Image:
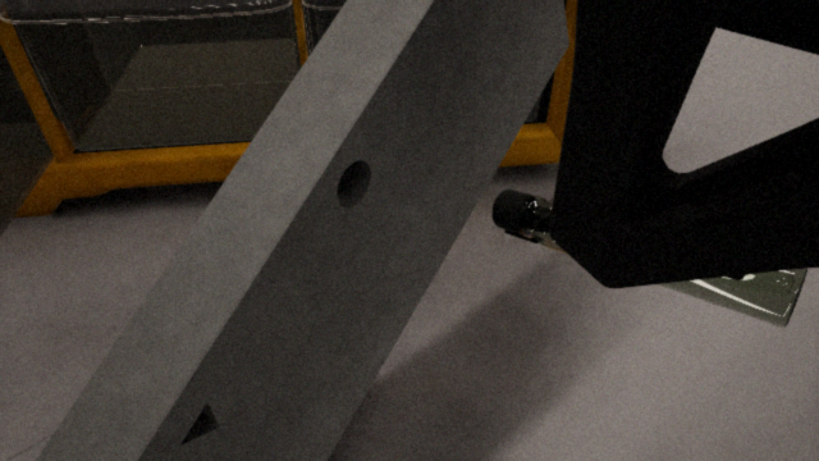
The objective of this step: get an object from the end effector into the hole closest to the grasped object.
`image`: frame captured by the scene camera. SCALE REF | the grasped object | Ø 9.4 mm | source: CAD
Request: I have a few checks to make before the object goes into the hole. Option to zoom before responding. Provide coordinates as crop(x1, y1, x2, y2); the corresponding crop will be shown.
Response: crop(330, 0, 660, 330)
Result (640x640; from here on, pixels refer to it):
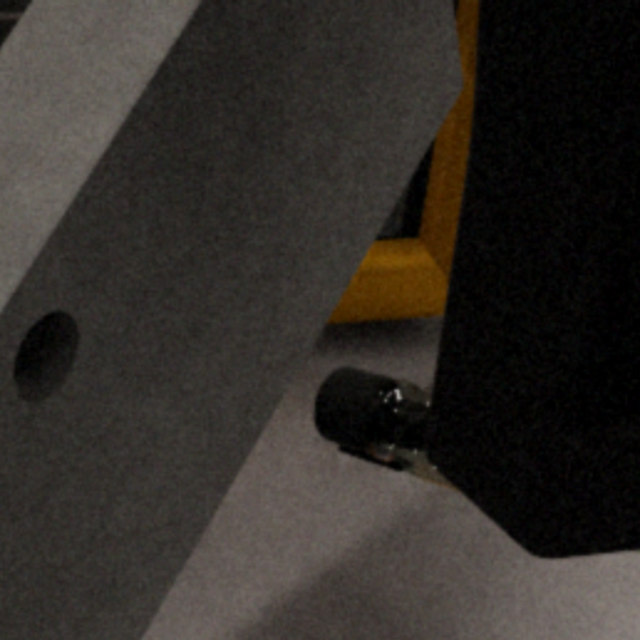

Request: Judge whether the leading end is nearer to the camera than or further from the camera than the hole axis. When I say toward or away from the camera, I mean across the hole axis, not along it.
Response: further

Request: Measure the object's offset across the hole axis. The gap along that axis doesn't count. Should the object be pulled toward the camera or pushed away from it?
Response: pulled

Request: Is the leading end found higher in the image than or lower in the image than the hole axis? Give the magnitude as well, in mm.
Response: higher, 8.1 mm

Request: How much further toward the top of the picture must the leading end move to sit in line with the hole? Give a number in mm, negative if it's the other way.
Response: -8.1

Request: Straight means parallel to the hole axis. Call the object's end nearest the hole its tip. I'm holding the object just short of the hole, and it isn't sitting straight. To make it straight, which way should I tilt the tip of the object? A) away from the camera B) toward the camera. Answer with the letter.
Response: B

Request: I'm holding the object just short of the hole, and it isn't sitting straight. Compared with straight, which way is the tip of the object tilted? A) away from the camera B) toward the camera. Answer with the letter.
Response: A

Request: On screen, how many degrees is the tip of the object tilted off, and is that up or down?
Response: 5°, down

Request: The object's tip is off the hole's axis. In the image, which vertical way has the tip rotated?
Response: Down

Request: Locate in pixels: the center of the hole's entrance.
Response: [46, 357]

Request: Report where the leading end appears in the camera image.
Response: [331, 400]

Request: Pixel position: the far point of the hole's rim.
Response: [72, 367]

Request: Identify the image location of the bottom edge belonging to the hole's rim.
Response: [27, 402]

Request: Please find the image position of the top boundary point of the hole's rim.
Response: [66, 312]

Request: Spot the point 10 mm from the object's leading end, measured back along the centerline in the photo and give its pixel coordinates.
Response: [419, 428]

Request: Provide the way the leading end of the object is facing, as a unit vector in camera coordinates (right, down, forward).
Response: [-0.75, -0.29, 0.59]

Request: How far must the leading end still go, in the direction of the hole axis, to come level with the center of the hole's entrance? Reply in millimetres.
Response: 31.9 mm

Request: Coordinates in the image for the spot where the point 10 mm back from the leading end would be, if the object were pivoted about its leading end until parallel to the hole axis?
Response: [420, 438]

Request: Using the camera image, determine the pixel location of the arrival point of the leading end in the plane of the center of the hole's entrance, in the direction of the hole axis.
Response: [91, 300]

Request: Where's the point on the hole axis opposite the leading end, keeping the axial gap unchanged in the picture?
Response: [286, 468]
